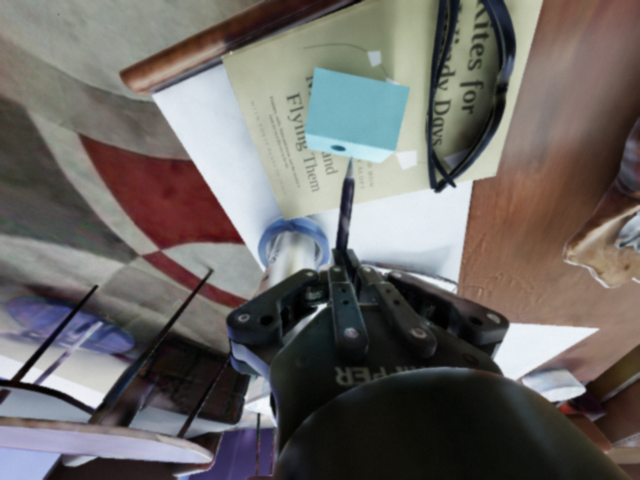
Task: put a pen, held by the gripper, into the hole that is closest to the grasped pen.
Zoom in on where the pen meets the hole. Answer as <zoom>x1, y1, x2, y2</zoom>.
<zoom>300, 120, 400, 220</zoom>
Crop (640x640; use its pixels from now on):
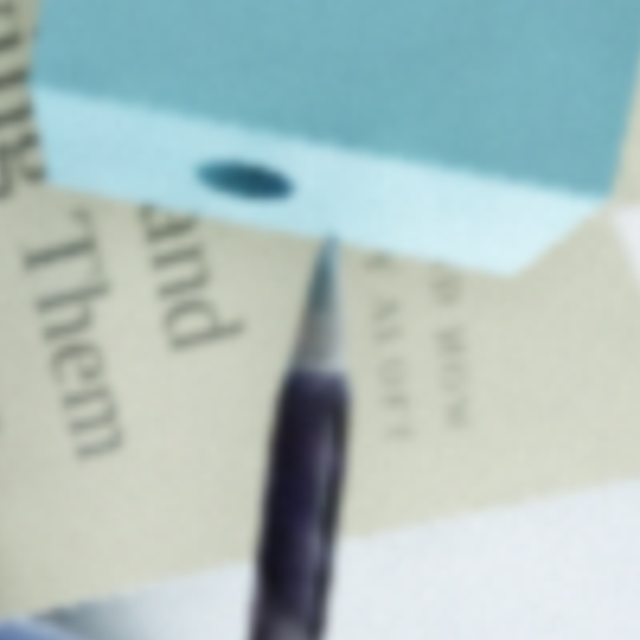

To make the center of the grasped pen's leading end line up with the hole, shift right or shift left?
left

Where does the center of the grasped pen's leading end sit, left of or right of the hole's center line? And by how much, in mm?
right, 10.8 mm

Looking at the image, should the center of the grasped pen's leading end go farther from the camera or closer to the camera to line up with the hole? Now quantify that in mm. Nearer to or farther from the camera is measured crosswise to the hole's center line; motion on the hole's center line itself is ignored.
closer, 2.7 mm

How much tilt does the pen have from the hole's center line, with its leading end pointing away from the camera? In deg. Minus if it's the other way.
-14

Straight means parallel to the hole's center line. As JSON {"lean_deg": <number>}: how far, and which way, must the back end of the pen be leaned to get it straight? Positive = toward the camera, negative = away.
{"lean_deg": 14}
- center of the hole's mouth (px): (244, 181)
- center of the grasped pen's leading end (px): (332, 232)
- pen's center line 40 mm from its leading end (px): (294, 577)
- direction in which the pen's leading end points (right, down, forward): [0.06, -0.93, -0.37]
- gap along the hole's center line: 3.0 mm
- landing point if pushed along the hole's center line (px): (337, 205)
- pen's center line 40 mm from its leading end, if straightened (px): (262, 580)
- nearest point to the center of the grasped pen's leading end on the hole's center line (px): (239, 208)
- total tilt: 15°
